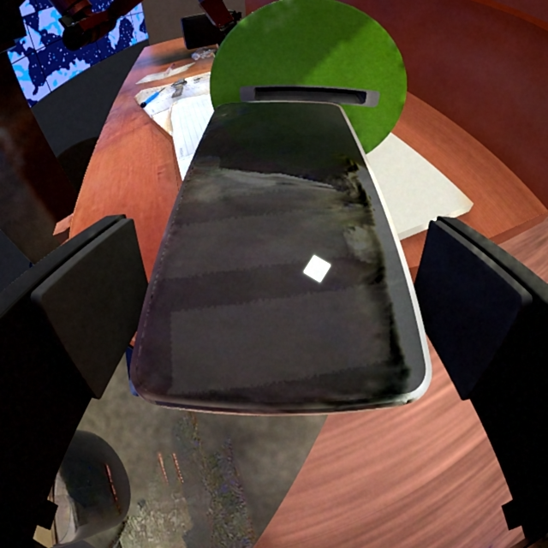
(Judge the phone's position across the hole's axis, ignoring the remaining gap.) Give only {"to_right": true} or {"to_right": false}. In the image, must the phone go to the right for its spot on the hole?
{"to_right": true}
